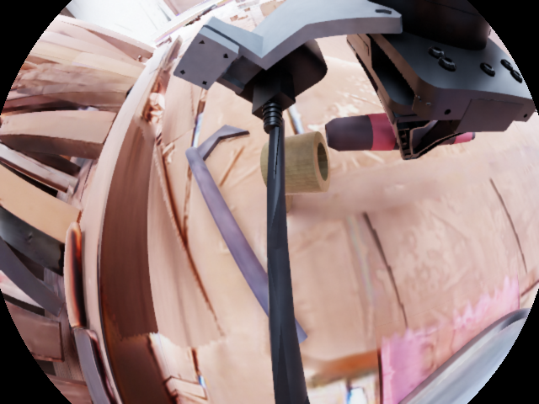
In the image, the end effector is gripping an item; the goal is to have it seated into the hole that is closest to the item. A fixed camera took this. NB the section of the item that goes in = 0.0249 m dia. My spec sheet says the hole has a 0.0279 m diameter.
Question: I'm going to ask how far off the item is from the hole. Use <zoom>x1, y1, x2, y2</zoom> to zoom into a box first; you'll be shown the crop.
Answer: <zoom>270, 50, 480, 260</zoom>
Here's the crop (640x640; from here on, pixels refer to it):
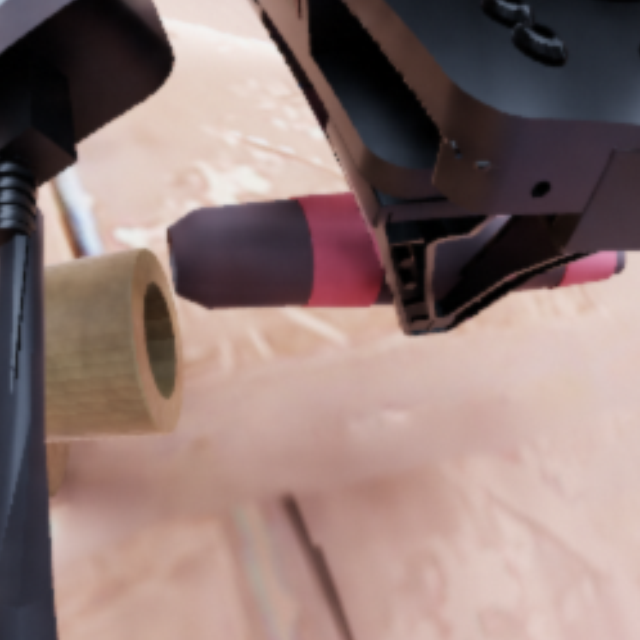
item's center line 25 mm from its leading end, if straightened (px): (278, 247)
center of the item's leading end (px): (172, 261)
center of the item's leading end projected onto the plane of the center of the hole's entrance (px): (148, 264)
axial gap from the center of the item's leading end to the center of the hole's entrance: 6 mm
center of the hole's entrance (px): (161, 340)
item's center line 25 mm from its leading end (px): (276, 253)
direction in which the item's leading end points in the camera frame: [-0.97, 0.08, 0.24]
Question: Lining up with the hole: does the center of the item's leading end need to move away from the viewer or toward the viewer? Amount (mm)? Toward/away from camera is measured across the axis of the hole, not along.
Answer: Unclear from this view: probably between 7 mm toward and 4 mm away. I'd look again from closer, or from another side.
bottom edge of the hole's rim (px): (169, 398)
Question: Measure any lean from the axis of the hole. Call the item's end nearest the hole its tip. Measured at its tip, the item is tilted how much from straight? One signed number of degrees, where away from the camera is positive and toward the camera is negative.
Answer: -17°
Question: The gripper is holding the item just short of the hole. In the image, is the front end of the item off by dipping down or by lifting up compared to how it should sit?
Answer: up
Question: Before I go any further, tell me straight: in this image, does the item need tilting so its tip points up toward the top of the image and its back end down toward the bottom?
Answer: No
